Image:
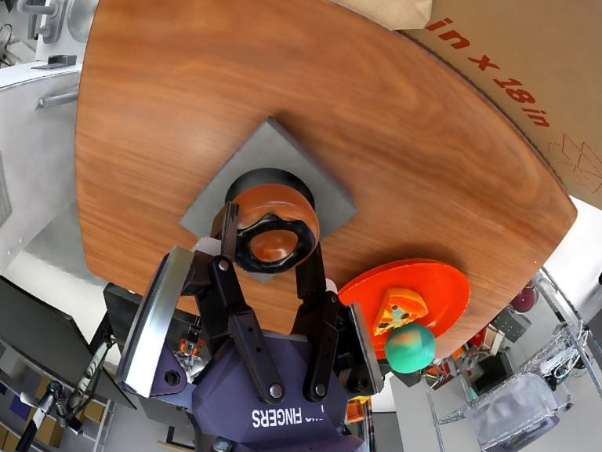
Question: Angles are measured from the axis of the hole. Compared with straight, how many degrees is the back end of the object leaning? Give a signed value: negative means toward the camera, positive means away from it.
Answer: +3°

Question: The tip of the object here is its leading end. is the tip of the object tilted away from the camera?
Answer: no

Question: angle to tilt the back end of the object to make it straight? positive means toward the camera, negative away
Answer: +3°

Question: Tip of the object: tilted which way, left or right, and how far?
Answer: 14° to the left

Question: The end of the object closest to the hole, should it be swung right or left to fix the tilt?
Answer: It should be swung right.

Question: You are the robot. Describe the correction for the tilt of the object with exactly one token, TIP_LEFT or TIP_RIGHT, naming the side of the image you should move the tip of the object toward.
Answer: TIP_RIGHT
